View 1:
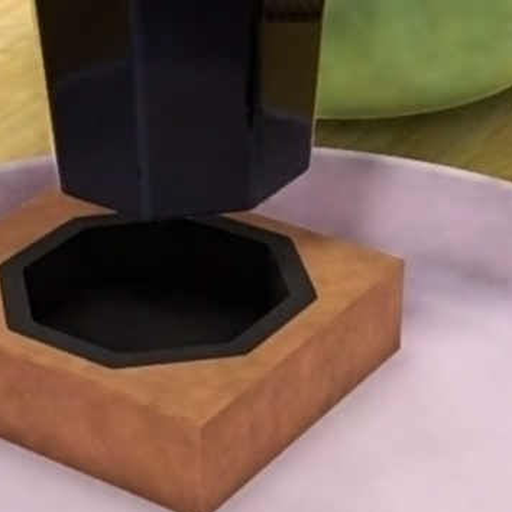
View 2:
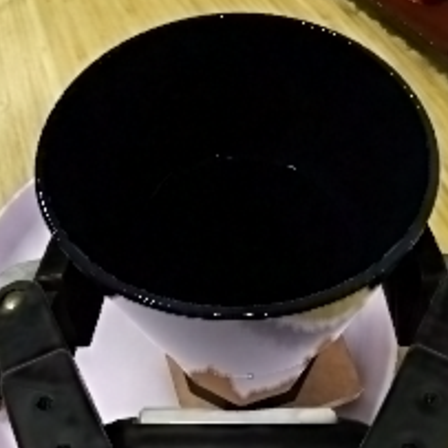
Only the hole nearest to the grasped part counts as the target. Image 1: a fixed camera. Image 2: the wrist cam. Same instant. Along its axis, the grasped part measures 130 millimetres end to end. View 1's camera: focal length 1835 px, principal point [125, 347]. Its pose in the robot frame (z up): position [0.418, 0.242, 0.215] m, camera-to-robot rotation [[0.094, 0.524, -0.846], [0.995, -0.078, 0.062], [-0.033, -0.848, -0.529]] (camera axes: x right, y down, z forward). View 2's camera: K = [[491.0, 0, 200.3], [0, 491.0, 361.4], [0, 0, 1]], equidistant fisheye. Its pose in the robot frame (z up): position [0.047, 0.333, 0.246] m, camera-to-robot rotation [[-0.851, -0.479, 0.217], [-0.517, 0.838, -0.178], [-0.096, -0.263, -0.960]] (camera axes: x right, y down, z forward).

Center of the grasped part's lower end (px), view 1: [178, 160]
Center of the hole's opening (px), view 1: [154, 281]
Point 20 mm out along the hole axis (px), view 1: [151, 197]
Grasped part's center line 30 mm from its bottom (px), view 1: [174, 23]
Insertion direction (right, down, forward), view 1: [0.03, 0.85, 0.53]
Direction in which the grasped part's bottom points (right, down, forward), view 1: [0.04, 0.84, 0.54]
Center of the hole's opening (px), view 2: [246, 345]
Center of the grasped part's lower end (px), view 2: [245, 342]
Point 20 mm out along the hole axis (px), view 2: [246, 332]
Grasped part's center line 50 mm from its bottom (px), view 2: [243, 295]
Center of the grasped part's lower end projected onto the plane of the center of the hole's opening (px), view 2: [246, 359]
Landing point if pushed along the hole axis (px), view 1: [180, 272]
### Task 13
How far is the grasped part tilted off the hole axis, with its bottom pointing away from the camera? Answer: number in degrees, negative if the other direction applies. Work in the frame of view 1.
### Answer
0
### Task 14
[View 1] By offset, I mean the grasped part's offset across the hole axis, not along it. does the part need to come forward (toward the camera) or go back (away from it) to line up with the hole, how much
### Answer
forward, 4 mm
